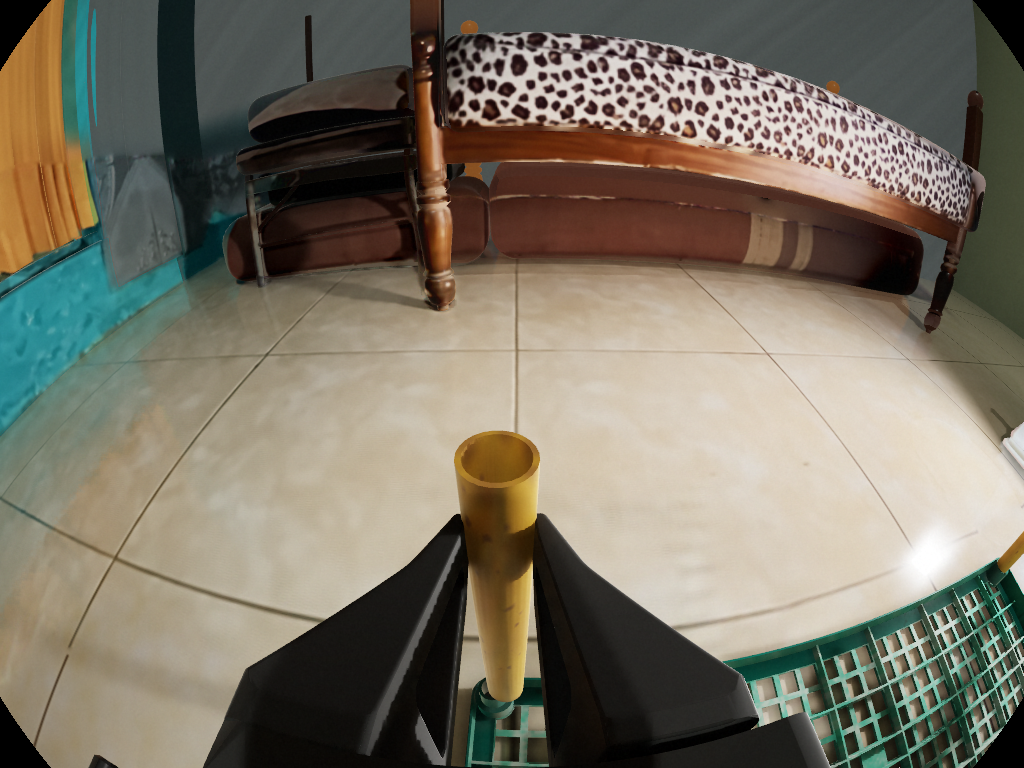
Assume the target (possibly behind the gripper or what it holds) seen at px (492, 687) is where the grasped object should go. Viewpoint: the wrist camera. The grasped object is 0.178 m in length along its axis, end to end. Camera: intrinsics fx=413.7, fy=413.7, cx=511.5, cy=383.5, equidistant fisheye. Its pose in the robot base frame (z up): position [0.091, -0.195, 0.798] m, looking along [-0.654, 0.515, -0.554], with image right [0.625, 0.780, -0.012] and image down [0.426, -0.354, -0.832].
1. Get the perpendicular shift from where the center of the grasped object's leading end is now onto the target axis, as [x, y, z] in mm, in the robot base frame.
[-4.5, -6.0, 0.0]

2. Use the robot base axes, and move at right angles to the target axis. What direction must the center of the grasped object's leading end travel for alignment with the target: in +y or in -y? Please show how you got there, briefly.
Move right ≈ -7.5 mm, along [0.63, 0.78, 0.00]
Move down in the image ≈ 0.2 mm, along [0.78, -0.63, 0.00]
y: -7.5 × 0.78 + 0.2 × -0.63 = -6.0 mm
So: -y

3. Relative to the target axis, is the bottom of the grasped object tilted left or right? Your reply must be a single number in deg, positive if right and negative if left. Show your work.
Bottom at [505, 686]
50 mm back along its center line: [504, 658]
If it were straight, that would be at [502, 661]
The difference has a component of 1.5 px right
At about 2.19 px/mm, that's 1.5 / 2.19 = 0.7 mm
Its top leans asin(0.7 / 50) = 1° that way, so its bottom points left
So: -1

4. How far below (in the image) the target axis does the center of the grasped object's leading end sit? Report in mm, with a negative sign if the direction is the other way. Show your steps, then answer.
Bottom at [505, 686], target at [492, 687]
Gap along the axis ≈ 2.5 mm
Pushed straight on, it lands at [505, 687]
Its miss has a component of 0.4 px up in the image
Scale that way ≈ 1.58 px/mm
Offset = 0.4 / 1.58 = 0.3 mm
So: -0.3

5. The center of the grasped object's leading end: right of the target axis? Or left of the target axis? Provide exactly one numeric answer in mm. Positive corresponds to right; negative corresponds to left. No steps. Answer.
7.5

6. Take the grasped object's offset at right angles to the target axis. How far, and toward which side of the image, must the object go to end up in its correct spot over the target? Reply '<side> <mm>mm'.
left 7.5mm

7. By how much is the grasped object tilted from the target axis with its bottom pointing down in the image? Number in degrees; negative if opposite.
2

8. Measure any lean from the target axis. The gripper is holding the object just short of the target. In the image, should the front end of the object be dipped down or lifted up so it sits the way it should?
up

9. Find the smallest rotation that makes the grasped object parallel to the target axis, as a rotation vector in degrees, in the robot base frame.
[2, 1, 0]
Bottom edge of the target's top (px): [491, 700]
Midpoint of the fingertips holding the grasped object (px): [500, 530]
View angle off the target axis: 15°
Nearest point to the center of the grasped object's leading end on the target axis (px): [491, 686]
